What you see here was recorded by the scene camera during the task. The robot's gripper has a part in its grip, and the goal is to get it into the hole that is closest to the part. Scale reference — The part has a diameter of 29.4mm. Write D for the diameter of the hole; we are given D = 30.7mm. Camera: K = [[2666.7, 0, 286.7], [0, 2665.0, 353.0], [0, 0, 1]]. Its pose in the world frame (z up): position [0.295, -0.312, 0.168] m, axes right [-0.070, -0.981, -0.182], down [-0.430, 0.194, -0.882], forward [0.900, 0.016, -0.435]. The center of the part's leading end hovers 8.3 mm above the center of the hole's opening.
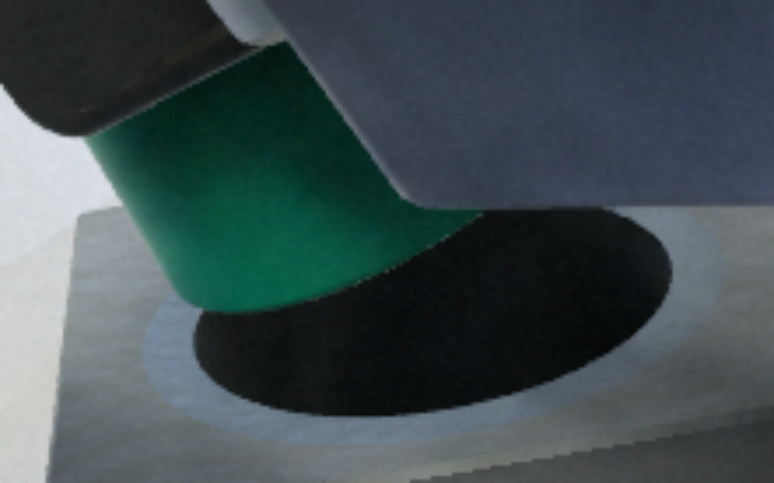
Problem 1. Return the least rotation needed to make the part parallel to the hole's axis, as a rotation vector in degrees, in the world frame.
[17, -1, 0]
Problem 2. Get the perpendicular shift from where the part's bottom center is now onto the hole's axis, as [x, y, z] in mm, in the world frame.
[-1.5, -1.7, 0.0]
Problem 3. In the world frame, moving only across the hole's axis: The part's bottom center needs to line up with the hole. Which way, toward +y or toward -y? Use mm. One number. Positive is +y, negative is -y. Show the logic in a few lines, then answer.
Move to the right ≈ 1.8 mm, along [-0.04, -1.00, 0.00]
Move further from the camera ≈ -1.5 mm, along [1.00, -0.04, 0.00]
y: 1.8 × -1.0 + -1.5 × -0.04 = -1.7 mm
Final answer: -1.7
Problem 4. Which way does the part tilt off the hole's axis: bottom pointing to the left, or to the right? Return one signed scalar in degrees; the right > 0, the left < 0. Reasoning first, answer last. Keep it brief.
Bottom at (379, 177)
10 mm back along its center line: (305, 44)
If it were straight, that would be at (352, 28)
The difference has a component of 49.0 px to the left
At about 16.32 px/mm, that's 49.0 / 16.32 = 3.0 mm
Its top leans asin(3.0 / 10) = 17° that way, so its bottom points to the right
Final answer: 17
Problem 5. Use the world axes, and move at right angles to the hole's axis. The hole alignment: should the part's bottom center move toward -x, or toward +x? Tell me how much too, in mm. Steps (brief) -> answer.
Move to the right ≈ 1.8 mm, along [-0.04, -1.00, 0.00]
Move further from the camera ≈ -1.5 mm, along [1.00, -0.04, 0.00]
x: 1.8 × -0.04 + -1.5 × 1.0 = -1.6 mm
Final answer: -x, 1.6 mm
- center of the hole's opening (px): (429, 299)
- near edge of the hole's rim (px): (451, 409)
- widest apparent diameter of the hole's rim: 484 px
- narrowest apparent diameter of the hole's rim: 206 px
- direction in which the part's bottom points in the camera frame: [0.47, 0.79, 0.39]
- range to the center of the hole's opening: 17.0 cm
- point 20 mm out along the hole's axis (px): (377, 4)
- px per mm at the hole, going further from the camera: 6.7
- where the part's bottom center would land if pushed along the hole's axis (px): (400, 294)
